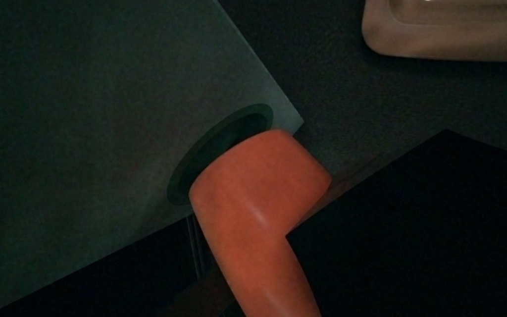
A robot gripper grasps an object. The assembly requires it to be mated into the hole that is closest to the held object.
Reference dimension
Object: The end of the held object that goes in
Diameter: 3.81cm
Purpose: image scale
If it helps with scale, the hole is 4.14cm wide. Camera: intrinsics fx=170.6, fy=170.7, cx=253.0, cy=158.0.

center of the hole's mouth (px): [228, 159]
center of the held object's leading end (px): [242, 168]
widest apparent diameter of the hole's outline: 116 px
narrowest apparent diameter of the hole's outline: 42 px
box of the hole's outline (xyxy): [178, 113, 267, 198]
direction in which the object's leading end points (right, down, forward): [-0.56, -0.77, 0.31]
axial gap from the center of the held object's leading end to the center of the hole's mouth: 8 mm
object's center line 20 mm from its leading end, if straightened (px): [288, 214]
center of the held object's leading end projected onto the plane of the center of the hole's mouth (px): [225, 151]
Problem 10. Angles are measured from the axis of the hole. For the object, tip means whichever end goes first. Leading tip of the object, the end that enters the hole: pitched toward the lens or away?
Away
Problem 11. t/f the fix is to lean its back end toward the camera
false
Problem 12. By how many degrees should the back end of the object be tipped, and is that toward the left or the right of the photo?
10°, toward the right.
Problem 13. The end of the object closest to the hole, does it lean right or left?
It leans right.
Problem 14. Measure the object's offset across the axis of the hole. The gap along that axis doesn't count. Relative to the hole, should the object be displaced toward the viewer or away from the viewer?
Away from the viewer
